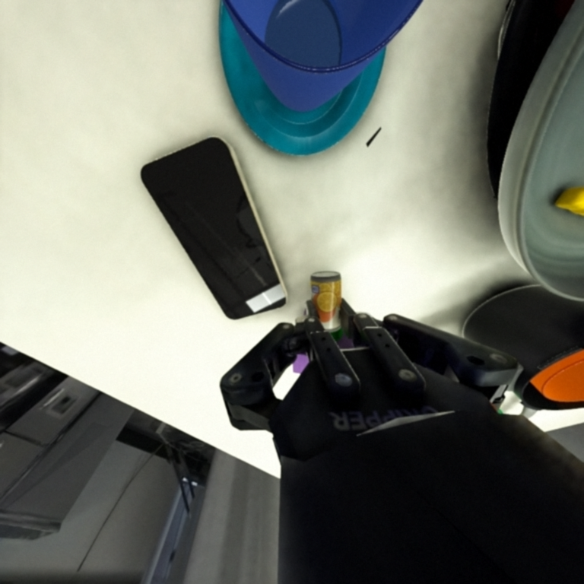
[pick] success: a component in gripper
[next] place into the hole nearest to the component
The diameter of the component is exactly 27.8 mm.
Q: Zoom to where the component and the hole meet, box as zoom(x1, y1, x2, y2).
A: zoom(270, 240, 370, 340)
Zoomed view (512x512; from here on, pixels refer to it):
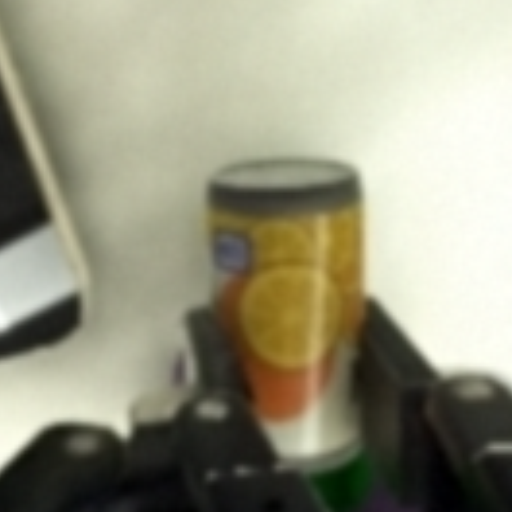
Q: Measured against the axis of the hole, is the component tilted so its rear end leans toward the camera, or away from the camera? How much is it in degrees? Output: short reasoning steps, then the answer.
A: If it were straight, the component would be seen about 50° from end-on
It's seen about 62° from end-on
Its rear end leans 62 - 50 = 12° away from the camera, so its leading end points toward the camera
=> away, 12°
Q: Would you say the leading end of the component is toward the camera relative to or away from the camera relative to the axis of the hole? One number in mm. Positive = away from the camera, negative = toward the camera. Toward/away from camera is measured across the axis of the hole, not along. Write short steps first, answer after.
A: Leading end at [288, 439], hole at [285, 465]
Gap along the axis ≈ 6.6 mm
Pushed straight in, it lands at [286, 465]
Its miss has a component of 0.4 px toward the camera
Scale that way ≈ 3.54 px/mm
Offset = 0.4 / 3.54 = 0.1 mm
=> -0.1
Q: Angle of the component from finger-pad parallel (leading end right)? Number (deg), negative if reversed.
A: 0
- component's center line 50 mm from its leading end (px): [283, 177]
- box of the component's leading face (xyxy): [217, 407, 362, 475]
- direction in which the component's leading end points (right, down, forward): [0.07, 0.96, 0.28]
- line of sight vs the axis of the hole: 48°
